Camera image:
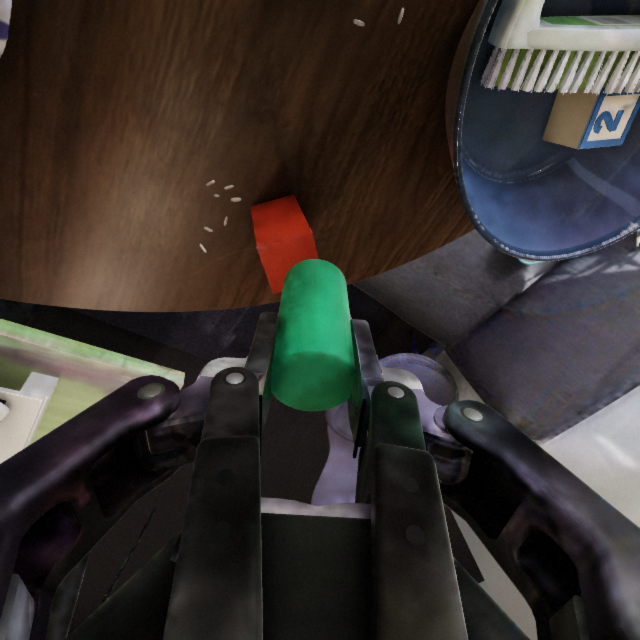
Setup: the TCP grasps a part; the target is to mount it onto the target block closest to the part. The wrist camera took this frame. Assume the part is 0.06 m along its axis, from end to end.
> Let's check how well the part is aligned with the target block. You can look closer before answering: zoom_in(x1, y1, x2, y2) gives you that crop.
zoom_in(170, 170, 460, 460)
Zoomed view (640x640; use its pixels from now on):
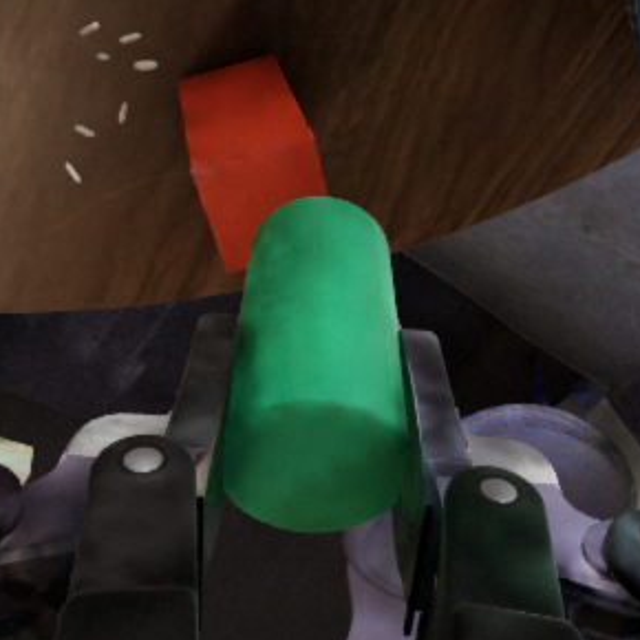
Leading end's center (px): (319, 256)
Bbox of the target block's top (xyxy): [190, 137, 339, 276]
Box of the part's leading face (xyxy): [250, 194, 389, 312]
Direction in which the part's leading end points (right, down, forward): [0.00, -0.60, 0.80]
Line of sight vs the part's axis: 31°
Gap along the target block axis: 25.2 mm
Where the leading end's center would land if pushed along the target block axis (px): (298, 200)
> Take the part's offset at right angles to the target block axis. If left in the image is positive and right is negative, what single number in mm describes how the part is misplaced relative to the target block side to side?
-7.3 mm
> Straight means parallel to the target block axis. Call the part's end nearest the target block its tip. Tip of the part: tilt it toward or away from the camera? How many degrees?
Toward, 4°
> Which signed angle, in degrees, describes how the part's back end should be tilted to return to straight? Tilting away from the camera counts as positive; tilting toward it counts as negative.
+4°
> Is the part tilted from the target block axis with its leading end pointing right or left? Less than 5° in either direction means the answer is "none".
Right
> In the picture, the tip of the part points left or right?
right
